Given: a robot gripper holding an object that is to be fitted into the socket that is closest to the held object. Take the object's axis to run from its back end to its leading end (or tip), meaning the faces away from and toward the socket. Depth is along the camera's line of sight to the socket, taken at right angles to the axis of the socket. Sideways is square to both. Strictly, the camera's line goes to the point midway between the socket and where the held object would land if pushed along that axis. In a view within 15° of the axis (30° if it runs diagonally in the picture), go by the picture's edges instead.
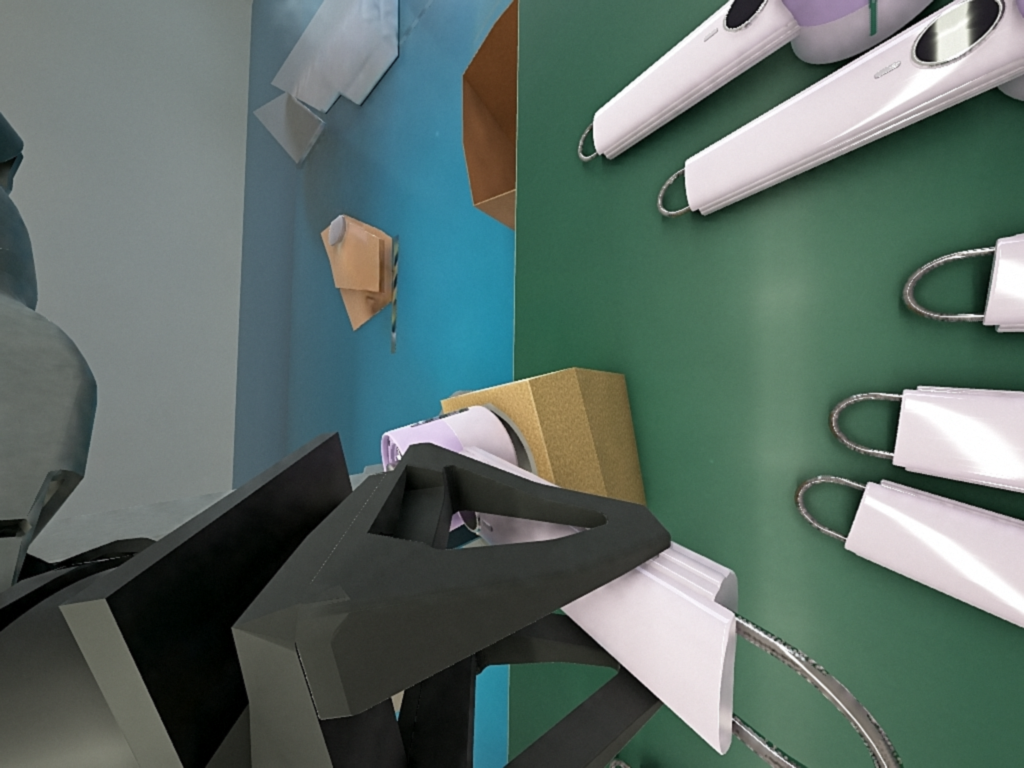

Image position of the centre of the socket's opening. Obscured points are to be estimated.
[497, 461]
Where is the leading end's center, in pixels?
[489, 451]
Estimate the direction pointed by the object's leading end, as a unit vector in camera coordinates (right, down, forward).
[0.78, -0.22, 0.58]
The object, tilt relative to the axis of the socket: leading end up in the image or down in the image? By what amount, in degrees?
down, 1 degree
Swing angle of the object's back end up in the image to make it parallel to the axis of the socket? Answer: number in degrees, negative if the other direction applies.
-1
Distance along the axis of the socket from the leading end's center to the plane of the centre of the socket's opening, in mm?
4.4 mm
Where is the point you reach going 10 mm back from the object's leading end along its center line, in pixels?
[476, 456]
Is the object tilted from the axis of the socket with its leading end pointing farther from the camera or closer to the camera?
closer
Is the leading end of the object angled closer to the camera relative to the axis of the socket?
yes
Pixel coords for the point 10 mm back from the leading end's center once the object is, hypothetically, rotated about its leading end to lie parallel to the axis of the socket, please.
[476, 456]
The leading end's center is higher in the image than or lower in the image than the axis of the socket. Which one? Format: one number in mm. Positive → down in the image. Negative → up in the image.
-8.0
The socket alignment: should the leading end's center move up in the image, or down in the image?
down
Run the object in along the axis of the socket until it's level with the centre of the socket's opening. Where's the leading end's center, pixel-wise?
[494, 449]
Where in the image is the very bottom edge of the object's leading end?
[508, 497]
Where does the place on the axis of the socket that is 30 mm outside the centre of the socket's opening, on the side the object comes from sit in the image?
[458, 479]
